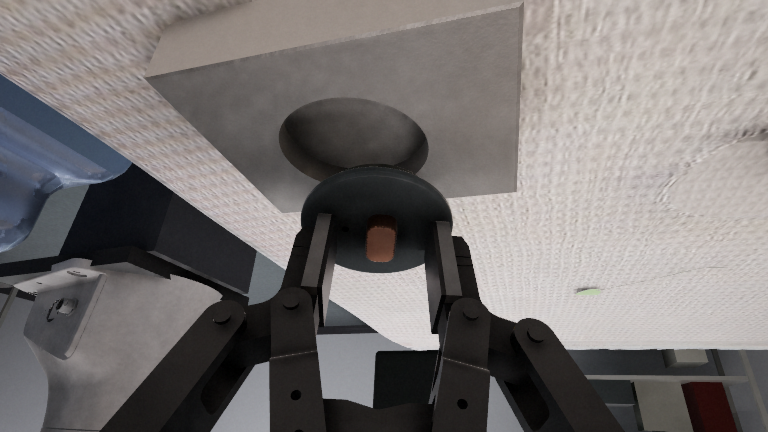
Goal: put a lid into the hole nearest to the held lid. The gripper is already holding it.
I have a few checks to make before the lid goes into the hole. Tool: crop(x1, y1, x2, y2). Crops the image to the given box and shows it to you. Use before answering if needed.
crop(220, 0, 590, 370)
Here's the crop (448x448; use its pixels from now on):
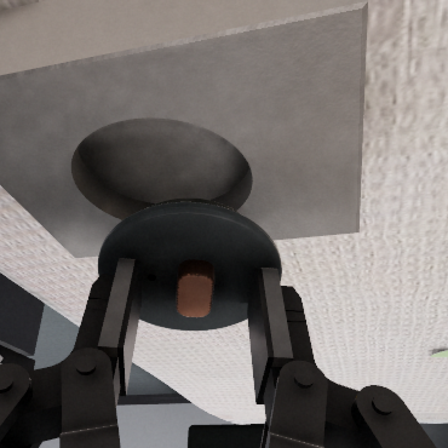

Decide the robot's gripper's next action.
Tilt the lid's back end 16 deg away from the camera, pivoting on its leading end. Move the lid 11.8 mm left and 9.0 mm toward the camera. Then slide it straight in.

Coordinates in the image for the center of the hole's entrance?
(162, 182)

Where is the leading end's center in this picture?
(190, 251)

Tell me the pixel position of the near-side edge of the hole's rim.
(164, 118)

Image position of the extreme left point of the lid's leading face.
(120, 245)

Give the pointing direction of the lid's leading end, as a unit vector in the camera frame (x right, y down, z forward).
[0.03, -0.73, 0.68]

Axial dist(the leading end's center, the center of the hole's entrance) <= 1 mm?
no

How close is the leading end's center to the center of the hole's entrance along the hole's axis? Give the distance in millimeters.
21.8 mm

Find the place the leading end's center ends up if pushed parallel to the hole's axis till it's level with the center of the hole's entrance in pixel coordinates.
(194, 199)

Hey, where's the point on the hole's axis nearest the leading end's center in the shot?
(157, 236)
